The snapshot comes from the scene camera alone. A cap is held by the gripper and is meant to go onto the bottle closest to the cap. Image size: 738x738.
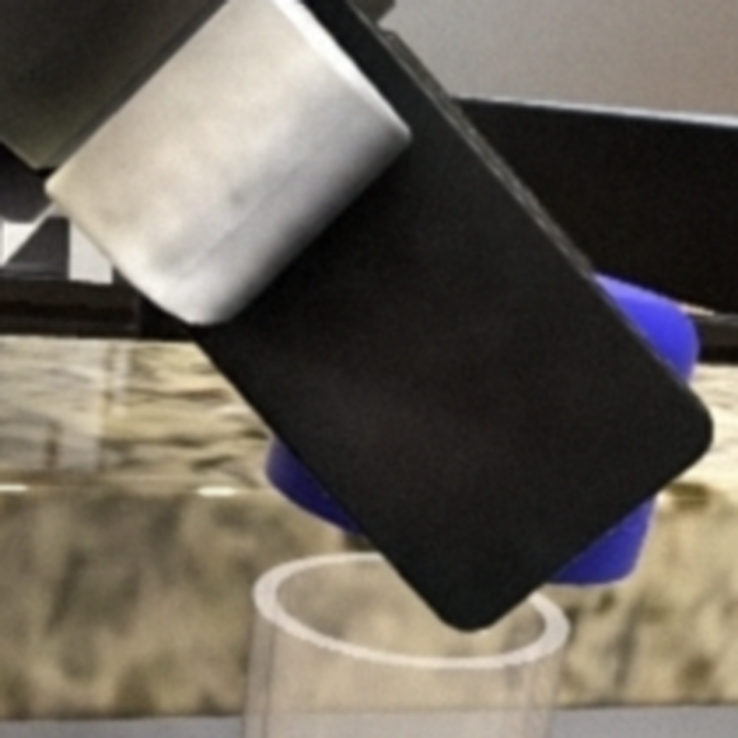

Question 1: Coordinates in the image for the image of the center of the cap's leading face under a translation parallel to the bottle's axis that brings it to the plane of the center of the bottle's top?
[435, 605]
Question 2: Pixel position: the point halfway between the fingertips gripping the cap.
[578, 486]
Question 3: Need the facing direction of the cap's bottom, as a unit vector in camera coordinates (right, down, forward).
[-0.23, 0.92, 0.31]
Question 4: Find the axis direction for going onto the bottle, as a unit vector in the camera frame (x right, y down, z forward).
[-0.09, 0.94, 0.34]
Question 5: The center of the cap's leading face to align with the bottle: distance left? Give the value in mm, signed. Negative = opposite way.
2
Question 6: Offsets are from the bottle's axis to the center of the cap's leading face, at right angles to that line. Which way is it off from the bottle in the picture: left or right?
Right
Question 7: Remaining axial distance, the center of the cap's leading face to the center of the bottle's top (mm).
8 mm
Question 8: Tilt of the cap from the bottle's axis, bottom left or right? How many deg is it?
left, 8°
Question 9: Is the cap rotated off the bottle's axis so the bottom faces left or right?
left
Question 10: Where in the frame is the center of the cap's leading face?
[447, 514]
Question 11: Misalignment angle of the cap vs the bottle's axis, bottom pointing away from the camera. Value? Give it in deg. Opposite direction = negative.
-2
